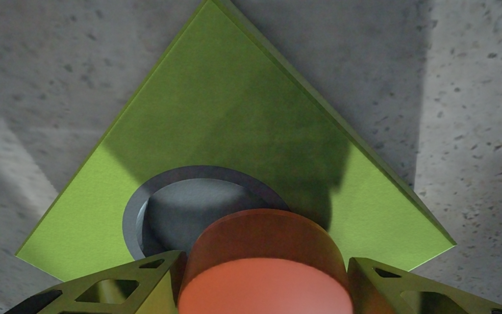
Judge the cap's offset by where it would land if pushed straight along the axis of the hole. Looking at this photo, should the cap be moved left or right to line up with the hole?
It should be moved left.

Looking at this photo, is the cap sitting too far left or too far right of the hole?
It's sitting too far right.

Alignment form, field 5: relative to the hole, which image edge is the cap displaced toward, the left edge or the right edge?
Right edge

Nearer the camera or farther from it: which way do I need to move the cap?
Nearer the camera.
